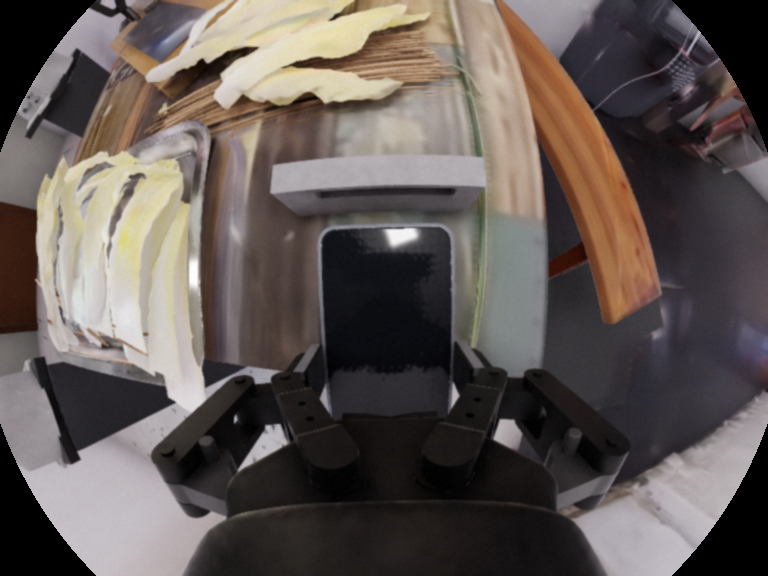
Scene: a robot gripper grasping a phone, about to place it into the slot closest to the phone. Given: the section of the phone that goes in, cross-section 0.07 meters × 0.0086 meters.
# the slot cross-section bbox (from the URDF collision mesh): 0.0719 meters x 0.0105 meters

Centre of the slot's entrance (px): (385,191)
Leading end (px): (385,224)
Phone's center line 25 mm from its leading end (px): (386,272)
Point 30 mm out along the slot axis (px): (386,249)
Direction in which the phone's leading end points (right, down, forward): [-0.02, -1.00, -0.07]
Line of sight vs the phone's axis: 81°
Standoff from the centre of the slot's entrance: 15.6 mm
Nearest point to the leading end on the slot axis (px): (385,221)
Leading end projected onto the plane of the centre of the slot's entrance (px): (385,195)

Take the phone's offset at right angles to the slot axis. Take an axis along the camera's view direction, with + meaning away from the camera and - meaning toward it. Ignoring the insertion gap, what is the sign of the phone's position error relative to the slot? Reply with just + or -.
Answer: +

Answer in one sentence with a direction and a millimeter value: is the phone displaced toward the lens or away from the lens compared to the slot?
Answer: It is displaced 6.1 mm away from the lens.

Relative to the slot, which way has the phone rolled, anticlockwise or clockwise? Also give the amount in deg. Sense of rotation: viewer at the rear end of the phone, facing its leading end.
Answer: 2° clockwise

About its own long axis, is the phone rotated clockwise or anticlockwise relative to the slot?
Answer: Clockwise

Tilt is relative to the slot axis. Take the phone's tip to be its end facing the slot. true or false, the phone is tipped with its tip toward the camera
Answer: true

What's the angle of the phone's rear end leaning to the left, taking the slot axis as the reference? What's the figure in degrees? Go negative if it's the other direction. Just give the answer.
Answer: 0
